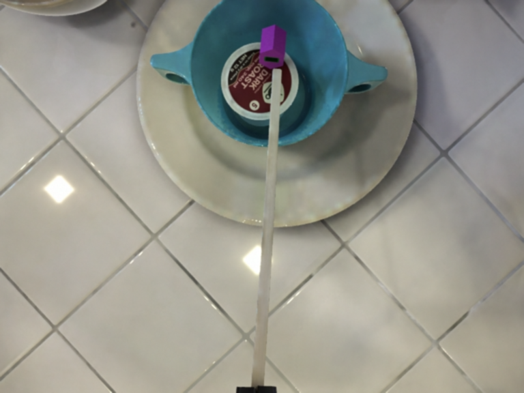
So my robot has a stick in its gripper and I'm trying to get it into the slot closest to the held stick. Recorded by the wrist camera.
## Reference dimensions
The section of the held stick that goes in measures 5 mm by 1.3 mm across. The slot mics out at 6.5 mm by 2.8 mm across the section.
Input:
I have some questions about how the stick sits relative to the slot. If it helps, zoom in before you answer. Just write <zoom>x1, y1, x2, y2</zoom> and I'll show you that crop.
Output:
<zoom>220, 30, 320, 130</zoom>
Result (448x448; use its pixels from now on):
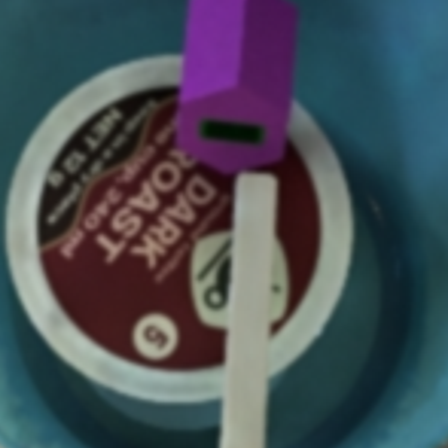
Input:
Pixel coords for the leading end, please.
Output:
(256, 176)
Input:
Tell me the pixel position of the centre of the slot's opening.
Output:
(231, 132)
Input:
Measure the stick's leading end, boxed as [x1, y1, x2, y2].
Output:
[236, 171, 277, 182]
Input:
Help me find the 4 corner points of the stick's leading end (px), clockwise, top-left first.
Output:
(237, 171), (277, 175), (276, 182), (236, 178)
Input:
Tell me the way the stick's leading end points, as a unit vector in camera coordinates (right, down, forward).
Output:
[0.07, -0.95, 0.32]
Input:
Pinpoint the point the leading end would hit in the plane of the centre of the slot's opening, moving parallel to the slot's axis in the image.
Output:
(259, 143)
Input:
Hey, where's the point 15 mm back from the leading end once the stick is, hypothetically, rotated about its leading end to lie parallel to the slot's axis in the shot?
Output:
(248, 281)
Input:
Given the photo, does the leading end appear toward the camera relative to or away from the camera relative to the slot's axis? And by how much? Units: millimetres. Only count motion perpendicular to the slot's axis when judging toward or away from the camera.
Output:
1.6 mm away
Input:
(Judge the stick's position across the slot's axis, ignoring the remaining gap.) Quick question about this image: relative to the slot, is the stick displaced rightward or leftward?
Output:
It's displaced rightward.
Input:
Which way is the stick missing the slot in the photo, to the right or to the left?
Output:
It's missing it to the right.
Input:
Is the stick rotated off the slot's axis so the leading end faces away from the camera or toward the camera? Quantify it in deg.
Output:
1° toward
